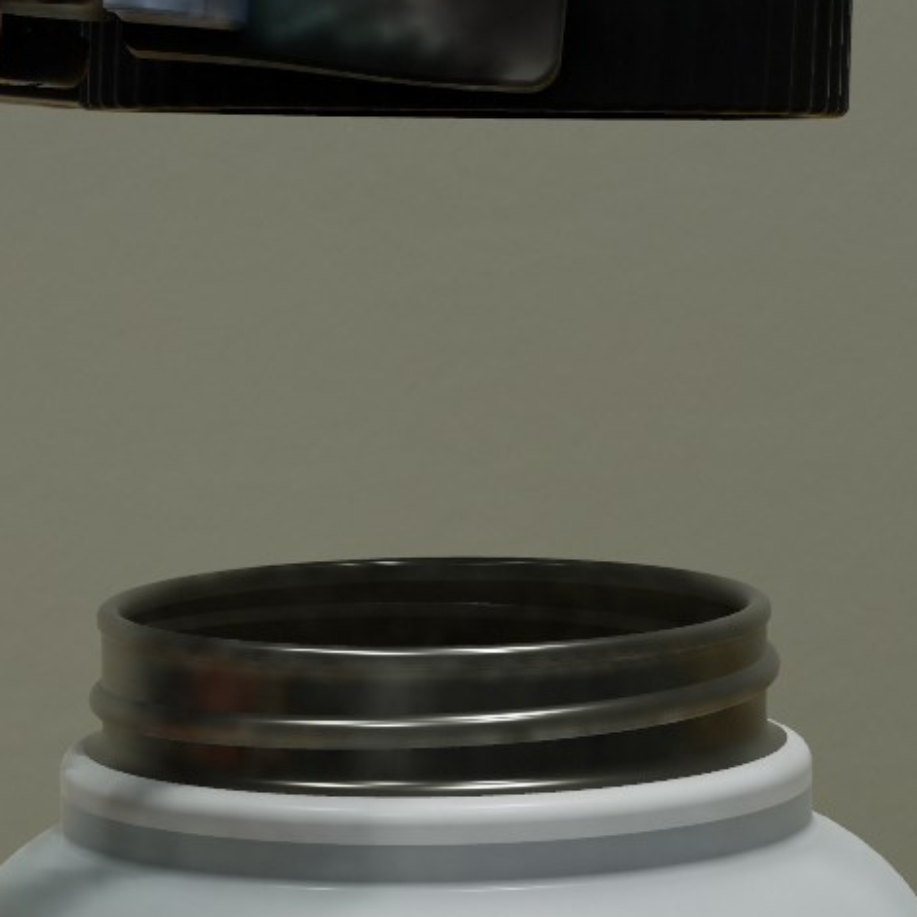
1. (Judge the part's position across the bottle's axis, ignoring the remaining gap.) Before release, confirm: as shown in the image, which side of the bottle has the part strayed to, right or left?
Right
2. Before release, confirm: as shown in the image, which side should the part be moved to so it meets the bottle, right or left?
Left
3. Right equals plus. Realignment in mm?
-3 mm
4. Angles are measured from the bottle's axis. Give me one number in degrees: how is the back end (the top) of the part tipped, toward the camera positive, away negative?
-5°
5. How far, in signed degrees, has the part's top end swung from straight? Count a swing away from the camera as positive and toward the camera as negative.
+5°
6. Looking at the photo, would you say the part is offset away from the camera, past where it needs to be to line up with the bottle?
Yes
